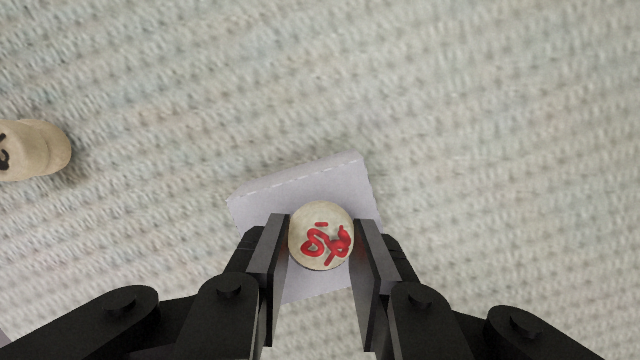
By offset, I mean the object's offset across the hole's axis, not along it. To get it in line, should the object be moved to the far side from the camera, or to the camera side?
To the far side from the camera, 6.0 mm.
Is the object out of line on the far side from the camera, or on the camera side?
On the camera side, 6.0 mm.
